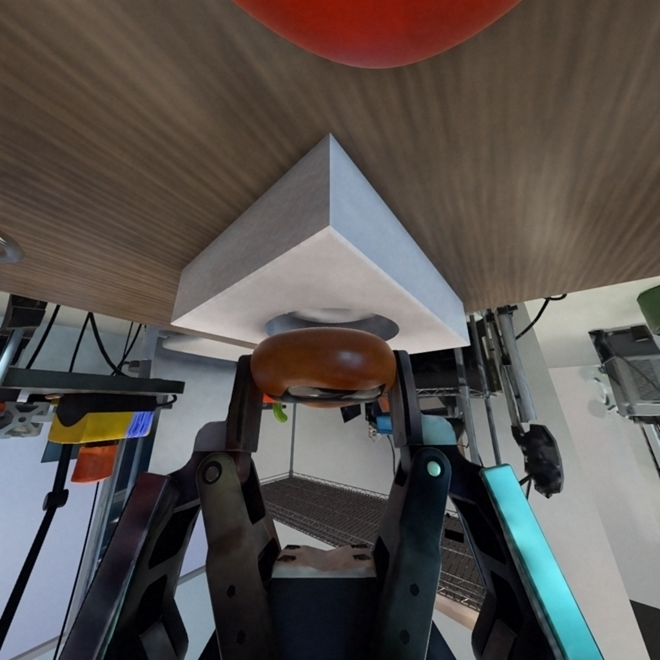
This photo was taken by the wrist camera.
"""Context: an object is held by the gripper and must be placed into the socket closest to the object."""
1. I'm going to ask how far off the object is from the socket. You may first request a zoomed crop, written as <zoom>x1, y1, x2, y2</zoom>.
<zoom>190, 130, 480, 420</zoom>
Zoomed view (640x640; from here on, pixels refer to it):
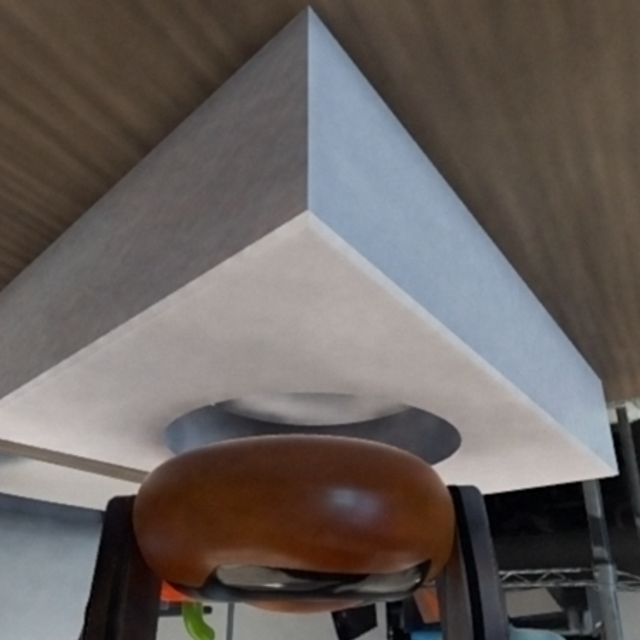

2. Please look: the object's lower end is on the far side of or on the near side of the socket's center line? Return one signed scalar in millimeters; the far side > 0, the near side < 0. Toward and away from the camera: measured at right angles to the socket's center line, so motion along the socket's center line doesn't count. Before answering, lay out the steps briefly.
Leading end at (293, 467), socket at (311, 450)
Gap along the axis ≈ 5.6 mm
Pushed straight in, it lands at (293, 442)
Its miss has a component of 7.6 px to the near side
Scale that way ≈ 1.35 px/mm
Offset = 7.6 / 1.35 = 5.6 mm
Answer: -5.6

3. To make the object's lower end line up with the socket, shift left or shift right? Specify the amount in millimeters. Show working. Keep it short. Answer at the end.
Leading end at (293, 467), socket at (311, 450)
Gap along the axis ≈ 5.6 mm
Pushed straight in, it lands at (293, 442)
Its miss has a component of 17.9 px left
Scale that way ≈ 4.54 px/mm
Offset = 17.9 / 4.54 = 3.9 mm
Answer: Right, 3.9 mm

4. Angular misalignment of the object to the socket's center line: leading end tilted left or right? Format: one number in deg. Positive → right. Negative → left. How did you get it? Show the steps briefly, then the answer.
Leading end at (293, 467)
20 mm back along its center line: (295, 564)
If it were straight, that would be at (292, 564)
The difference has a component of 3.0 px right
At about 4.99 px/mm, that's 3.0 / 4.99 = 0.6 mm
Its rear end leans asin(0.6 / 20) = 2° that way, so its leading end points left
Answer: -2

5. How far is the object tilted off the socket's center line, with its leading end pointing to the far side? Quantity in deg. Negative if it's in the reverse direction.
-1
